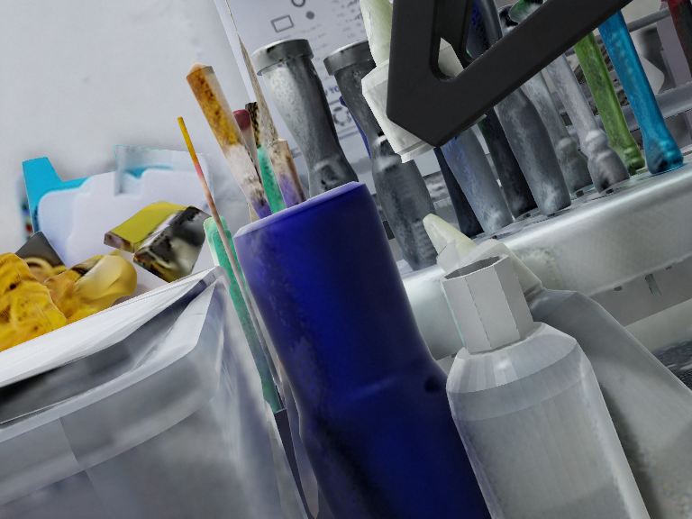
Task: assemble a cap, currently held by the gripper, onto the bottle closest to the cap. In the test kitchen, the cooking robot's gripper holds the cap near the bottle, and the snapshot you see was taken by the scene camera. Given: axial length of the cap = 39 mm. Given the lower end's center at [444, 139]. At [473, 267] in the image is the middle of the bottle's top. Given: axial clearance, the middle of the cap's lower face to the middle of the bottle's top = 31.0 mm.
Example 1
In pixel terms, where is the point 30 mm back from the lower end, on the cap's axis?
[382, 25]
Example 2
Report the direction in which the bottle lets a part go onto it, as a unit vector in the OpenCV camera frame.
[0.36, 0.93, 0.08]
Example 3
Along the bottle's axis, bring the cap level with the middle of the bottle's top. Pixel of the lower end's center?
[489, 261]
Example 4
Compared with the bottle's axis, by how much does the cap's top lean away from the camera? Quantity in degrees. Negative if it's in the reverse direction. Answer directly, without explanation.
-3.9
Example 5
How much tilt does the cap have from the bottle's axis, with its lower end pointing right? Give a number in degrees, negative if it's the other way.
8.0
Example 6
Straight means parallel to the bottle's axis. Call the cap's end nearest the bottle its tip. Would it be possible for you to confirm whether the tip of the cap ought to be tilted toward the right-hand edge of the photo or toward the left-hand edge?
It ought to be tilted toward the left-hand edge.
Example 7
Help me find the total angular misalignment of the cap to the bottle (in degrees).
8.9°
